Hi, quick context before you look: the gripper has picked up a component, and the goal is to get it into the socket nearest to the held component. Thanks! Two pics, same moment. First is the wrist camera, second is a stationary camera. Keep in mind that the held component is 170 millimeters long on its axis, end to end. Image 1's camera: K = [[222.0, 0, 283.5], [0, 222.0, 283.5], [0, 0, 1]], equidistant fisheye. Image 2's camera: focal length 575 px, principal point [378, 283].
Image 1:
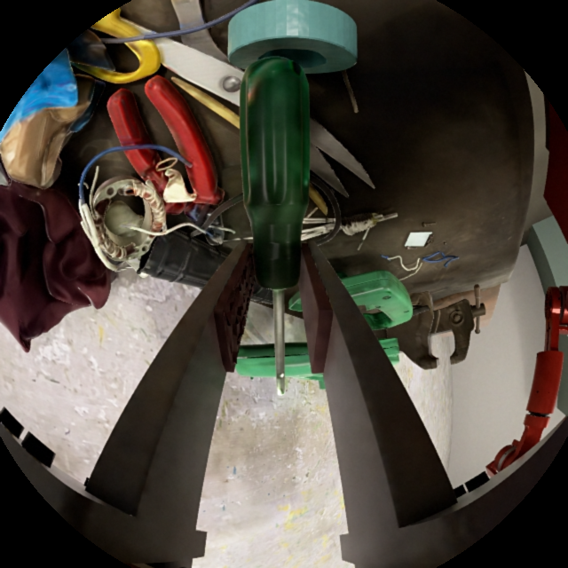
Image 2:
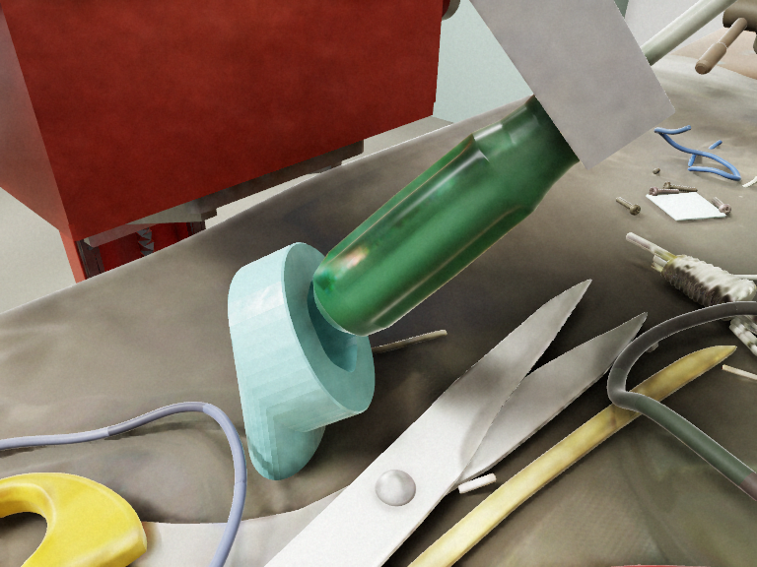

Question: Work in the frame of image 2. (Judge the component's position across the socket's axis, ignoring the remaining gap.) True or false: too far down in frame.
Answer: False

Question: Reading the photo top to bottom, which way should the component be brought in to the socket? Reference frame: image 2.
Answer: Toward the bottom

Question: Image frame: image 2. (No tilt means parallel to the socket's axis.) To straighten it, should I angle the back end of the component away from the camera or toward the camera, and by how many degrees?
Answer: Away from the camera, 8 degrees

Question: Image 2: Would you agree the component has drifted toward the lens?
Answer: Yes

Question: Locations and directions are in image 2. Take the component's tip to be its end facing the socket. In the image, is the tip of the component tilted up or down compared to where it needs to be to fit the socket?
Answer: down
